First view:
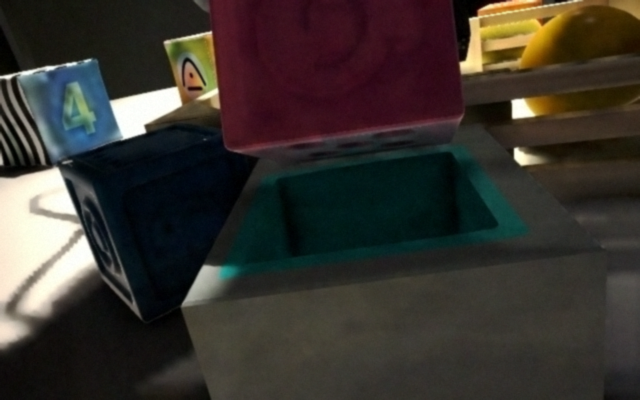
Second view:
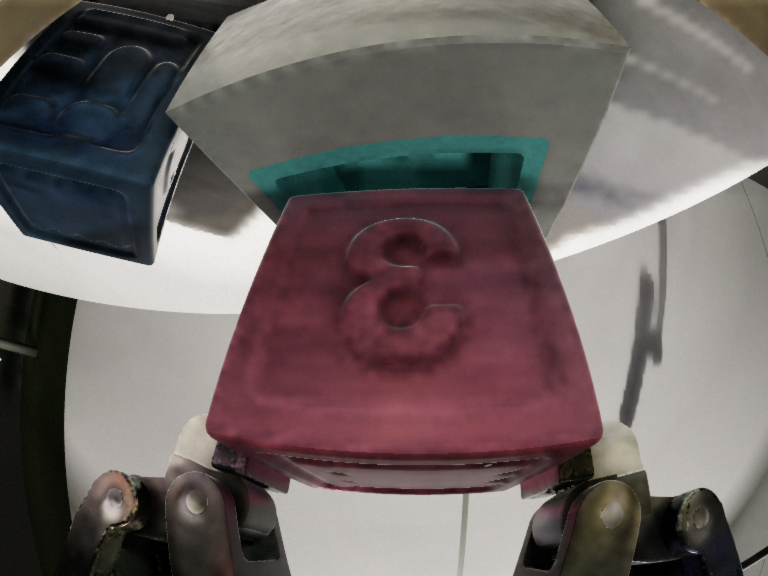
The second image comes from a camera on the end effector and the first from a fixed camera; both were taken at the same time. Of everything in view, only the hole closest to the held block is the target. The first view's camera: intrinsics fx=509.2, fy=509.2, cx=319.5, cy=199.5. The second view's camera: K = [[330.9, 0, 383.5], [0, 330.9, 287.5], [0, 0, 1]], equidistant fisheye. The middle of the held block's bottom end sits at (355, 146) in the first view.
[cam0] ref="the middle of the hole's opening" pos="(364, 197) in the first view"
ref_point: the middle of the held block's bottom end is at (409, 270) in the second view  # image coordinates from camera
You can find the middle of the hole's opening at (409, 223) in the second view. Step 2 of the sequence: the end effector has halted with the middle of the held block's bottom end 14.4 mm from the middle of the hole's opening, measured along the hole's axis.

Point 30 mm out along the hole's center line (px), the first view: (346, 87)
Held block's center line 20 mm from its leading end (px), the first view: (346, 71)
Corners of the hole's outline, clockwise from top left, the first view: (276, 177), (449, 149), (501, 228), (243, 264)
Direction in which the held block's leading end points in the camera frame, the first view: [0.11, 0.99, -0.02]
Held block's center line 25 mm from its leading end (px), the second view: (408, 352)
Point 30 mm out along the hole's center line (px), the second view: (410, 328)
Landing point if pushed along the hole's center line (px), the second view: (408, 223)
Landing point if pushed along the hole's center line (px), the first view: (363, 197)

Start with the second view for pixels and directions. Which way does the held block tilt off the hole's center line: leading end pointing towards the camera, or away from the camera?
Away

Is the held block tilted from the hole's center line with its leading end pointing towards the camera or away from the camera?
Away

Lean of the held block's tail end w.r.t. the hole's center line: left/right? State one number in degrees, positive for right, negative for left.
-1

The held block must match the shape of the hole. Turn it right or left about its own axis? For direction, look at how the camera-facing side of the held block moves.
Left

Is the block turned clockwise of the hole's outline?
Yes.

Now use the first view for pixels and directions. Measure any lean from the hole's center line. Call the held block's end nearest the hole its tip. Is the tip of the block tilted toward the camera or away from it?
toward

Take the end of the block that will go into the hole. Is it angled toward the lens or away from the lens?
Toward the lens

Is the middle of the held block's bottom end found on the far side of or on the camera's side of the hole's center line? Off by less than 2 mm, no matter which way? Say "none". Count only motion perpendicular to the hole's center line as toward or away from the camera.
none

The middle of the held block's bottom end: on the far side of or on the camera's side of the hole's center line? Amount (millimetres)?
0 mm
